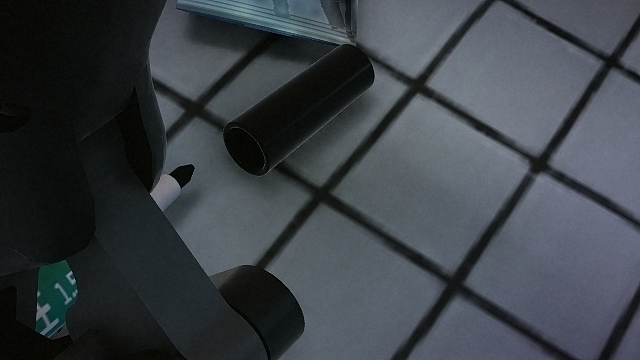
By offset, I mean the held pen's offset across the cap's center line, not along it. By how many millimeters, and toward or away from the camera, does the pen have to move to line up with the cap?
1.7 mm toward the camera.
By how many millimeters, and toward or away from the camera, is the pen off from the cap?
1.7 mm away from the camera.
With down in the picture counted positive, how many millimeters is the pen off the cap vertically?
-4.3 mm
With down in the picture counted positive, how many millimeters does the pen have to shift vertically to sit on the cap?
4.3 mm
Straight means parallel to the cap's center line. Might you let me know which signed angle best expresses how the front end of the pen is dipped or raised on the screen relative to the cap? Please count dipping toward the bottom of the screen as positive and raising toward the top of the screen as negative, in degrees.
-3°
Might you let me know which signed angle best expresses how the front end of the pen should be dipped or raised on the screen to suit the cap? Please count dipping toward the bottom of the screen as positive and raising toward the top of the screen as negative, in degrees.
+3°
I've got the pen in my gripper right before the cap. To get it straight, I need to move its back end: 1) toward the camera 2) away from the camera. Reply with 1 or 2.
2
